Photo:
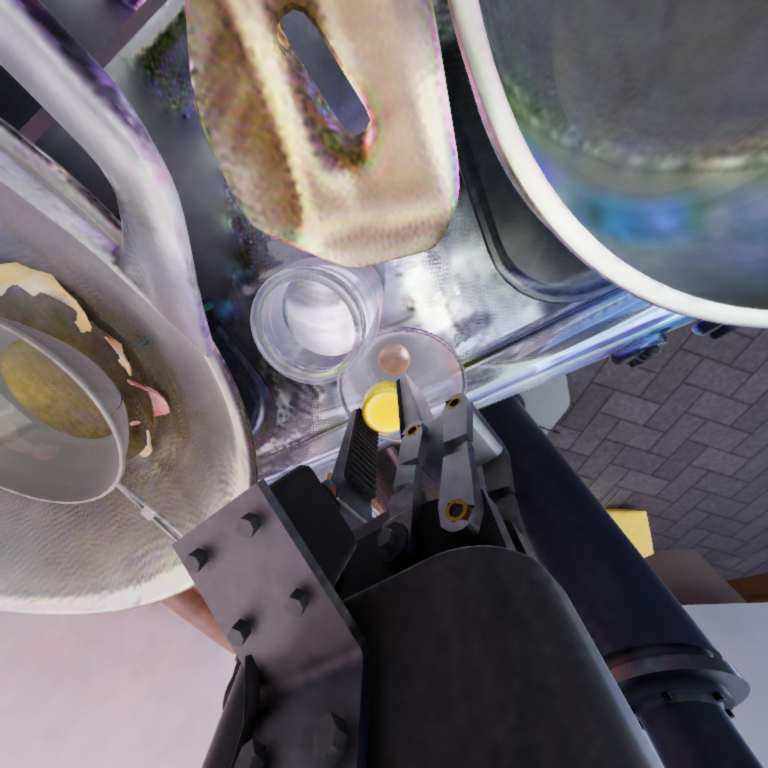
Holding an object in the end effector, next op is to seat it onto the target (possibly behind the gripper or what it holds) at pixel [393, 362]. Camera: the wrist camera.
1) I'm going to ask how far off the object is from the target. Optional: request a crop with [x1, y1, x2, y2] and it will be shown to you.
[330, 340, 440, 450]
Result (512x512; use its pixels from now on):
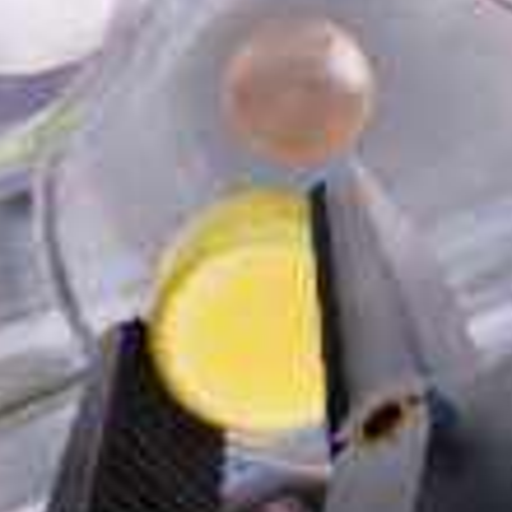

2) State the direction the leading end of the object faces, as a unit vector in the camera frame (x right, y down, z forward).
[-0.03, -0.42, 0.91]

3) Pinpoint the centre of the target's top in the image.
[296, 106]

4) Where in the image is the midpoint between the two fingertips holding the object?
[266, 303]

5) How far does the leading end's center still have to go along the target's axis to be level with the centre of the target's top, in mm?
31.1 mm

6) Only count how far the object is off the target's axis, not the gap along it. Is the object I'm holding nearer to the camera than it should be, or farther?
It's farther than it should be.

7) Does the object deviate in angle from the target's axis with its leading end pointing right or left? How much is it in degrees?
left, 4°

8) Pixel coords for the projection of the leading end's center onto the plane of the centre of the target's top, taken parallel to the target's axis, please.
[270, 198]

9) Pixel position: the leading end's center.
[263, 290]

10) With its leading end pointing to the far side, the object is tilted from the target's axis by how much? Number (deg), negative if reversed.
1

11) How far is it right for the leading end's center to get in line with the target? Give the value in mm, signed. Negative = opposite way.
3.3
